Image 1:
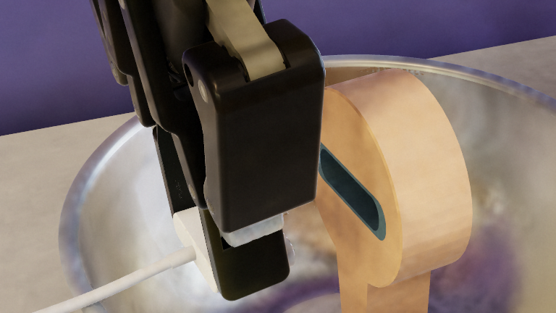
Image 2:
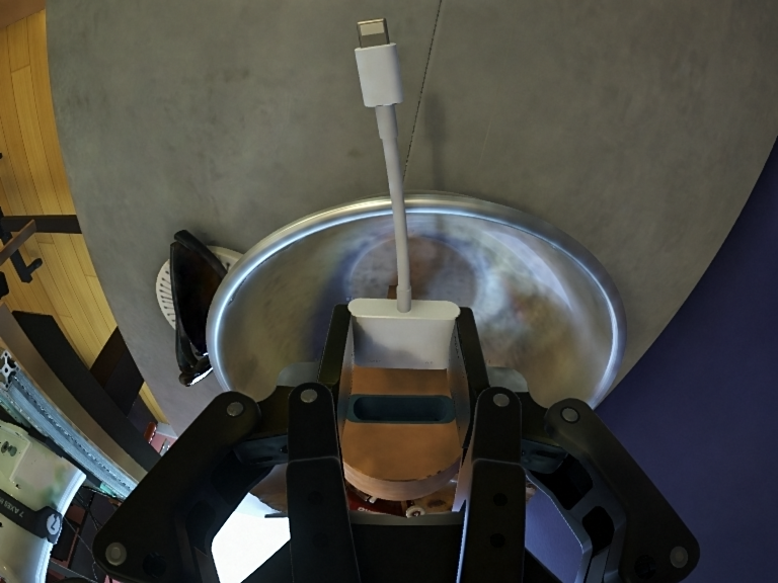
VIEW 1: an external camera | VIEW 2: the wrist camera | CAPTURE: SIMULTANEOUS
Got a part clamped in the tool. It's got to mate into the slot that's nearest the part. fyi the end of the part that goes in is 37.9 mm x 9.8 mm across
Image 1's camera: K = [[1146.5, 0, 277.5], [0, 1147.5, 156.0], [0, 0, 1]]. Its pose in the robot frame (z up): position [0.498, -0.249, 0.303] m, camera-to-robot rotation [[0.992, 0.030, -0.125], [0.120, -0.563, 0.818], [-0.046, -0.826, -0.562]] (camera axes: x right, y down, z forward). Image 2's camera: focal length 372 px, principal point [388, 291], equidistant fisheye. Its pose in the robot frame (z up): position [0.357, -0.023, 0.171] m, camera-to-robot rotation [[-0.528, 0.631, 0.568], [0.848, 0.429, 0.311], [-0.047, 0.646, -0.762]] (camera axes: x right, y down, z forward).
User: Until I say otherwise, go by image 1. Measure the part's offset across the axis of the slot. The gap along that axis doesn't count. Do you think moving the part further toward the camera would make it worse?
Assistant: No
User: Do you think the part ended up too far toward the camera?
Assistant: No
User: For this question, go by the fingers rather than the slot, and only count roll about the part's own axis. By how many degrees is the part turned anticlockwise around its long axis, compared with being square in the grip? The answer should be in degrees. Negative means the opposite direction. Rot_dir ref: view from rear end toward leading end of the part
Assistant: -1
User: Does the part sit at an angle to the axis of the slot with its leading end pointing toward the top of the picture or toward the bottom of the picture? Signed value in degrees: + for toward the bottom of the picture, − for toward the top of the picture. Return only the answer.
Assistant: 1
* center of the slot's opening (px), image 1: [348, 188]
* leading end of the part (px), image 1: [272, 225]
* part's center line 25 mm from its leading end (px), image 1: [199, 247]
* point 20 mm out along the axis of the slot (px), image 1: [292, 206]
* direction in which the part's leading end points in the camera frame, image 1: [0.91, -0.25, 0.33]
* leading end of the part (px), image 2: [401, 360]
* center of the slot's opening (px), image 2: [399, 409]
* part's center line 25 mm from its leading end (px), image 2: [403, 314]
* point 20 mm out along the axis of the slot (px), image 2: [400, 382]
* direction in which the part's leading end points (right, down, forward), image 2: [-0.01, 0.75, 0.66]
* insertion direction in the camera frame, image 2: [0.00, 0.76, 0.65]
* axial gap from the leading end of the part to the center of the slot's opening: 27.4 mm
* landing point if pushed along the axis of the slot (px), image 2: [399, 399]
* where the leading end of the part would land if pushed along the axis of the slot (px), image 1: [348, 201]
